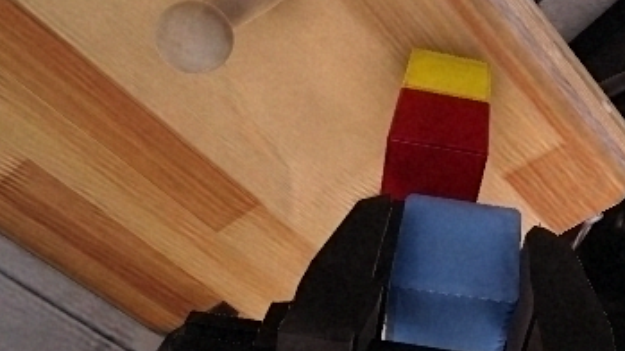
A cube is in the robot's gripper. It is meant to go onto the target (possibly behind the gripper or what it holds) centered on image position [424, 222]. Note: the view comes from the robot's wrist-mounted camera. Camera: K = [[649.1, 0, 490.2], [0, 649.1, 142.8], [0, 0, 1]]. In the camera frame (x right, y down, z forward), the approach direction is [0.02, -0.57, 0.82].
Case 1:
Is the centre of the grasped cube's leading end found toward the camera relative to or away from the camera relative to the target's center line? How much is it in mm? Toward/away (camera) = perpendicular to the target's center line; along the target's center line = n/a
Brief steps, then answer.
Leading end at (458, 236), target at (424, 222)
Gap along the axis ≈ 22.0 mm
Pushed straight on, it lands at (462, 185)
Its miss has a component of 41.3 px toward the camera
Scale that way ≈ 2.51 px/mm
Offset = 41.3 / 2.51 = 16.5 mm
So: 16.5 mm toward
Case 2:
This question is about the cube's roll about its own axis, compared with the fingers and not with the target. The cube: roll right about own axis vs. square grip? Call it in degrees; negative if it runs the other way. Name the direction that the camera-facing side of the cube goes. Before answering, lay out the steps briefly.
Across its leading end, its midline runs from (403, 228) to (511, 243)
Square in the fingers, that would run from (404, 227) to (511, 244)
So it's rolled about 2° left
So: -2
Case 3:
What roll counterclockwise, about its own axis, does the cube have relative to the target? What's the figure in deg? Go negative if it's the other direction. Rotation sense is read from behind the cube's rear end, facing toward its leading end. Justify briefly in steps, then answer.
Across its leading end, its midline runs from (403, 228) to (511, 243)
Matched to the target, that would run from (404, 227) to (511, 244)
So it's rolled about 2° counterclockwise
So: 2
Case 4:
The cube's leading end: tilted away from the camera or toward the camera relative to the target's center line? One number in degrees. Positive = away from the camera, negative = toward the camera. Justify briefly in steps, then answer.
Leading end at (458, 236)
20 mm back along its center line: (450, 298)
If it were straight, that would be at (452, 291)
The difference has a component of 7.5 px away from the camera
At about 2.79 px/mm, that's 7.5 / 2.79 = 2.7 mm
Its rear end leans asin(2.7 / 20) = 8° that way, so its leading end points toward the camera
So: -8
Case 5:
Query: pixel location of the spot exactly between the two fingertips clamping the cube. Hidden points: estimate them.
(458, 249)
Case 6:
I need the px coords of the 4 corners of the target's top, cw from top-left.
(386, 135), (489, 153), (455, 295), (368, 282)
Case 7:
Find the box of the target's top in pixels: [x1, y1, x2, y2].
[368, 135, 489, 295]
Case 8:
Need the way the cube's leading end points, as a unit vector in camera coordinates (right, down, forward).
[0.05, -0.67, 0.74]
